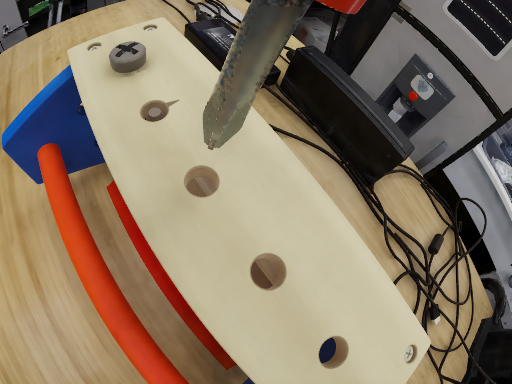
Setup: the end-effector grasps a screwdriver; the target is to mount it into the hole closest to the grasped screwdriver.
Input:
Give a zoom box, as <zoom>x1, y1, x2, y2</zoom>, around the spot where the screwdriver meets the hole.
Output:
<zoom>110, 70, 280, 240</zoom>
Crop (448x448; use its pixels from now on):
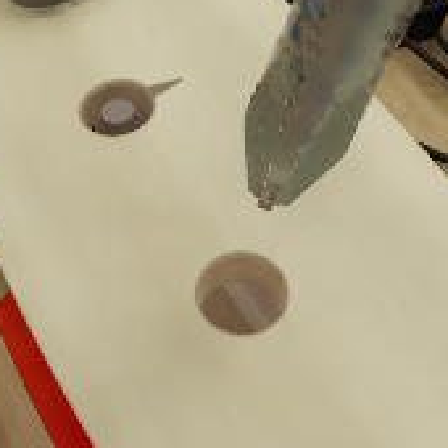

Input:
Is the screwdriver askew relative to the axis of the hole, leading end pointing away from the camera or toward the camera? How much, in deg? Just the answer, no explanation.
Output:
toward, 3.5°
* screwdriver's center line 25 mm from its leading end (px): (341, 32)
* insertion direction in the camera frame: [-0.24, 0.40, 0.88]
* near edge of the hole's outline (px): (237, 332)
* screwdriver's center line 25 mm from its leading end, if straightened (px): (297, 33)
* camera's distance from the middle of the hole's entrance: 9.1 cm
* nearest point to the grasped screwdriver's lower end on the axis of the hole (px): (250, 217)

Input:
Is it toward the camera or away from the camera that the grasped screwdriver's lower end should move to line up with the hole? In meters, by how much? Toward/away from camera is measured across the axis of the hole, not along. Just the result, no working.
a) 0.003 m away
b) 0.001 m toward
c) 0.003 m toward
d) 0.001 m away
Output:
c
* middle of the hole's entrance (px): (242, 292)
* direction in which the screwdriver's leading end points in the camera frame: [-0.39, 0.44, 0.81]
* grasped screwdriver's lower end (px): (268, 196)

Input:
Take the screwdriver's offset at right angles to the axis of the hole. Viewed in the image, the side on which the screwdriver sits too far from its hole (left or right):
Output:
Right
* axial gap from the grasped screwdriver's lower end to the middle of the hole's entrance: 0.019 m
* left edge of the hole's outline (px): (199, 286)
